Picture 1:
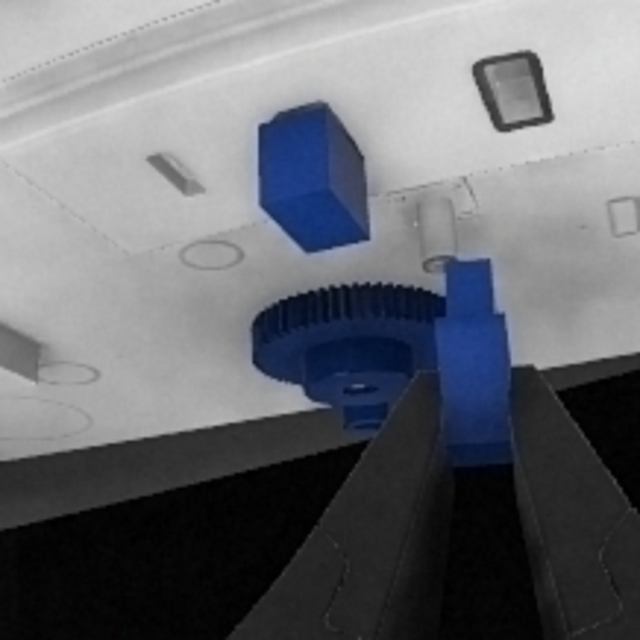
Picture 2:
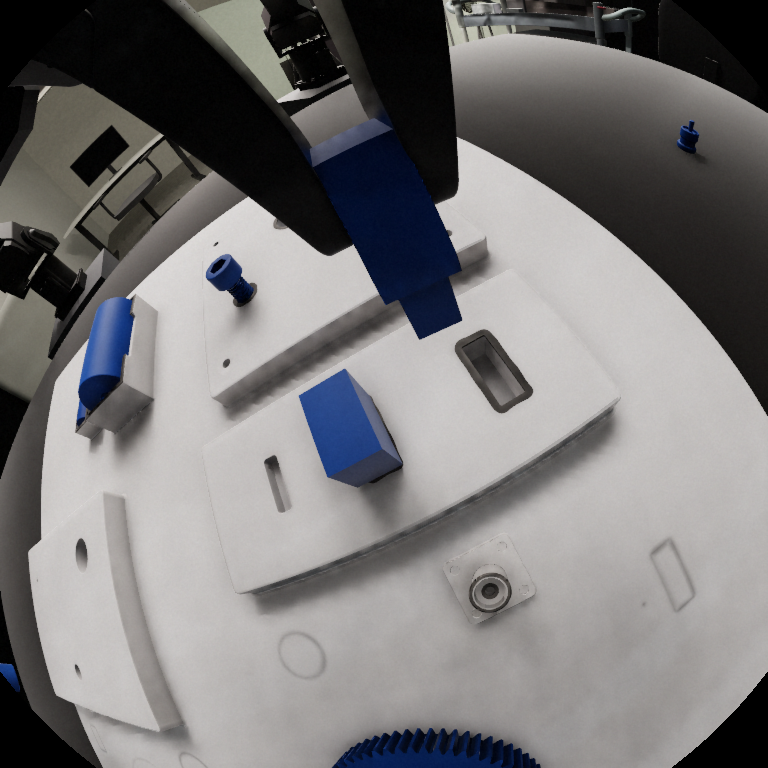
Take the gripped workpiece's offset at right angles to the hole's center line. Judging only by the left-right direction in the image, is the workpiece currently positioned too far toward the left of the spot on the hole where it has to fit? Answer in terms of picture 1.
Yes
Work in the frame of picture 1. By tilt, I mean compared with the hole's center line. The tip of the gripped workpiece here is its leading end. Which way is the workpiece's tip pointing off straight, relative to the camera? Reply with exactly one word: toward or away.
away
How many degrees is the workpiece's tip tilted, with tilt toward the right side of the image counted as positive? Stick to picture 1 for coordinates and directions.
3.2°
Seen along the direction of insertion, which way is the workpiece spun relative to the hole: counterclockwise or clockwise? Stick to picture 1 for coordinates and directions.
It's spun clockwise.
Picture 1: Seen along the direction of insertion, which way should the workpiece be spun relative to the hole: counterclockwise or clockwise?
It should be spun counterclockwise.
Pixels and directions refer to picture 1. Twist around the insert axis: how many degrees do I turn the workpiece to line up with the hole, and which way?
8.1°, counterclockwise
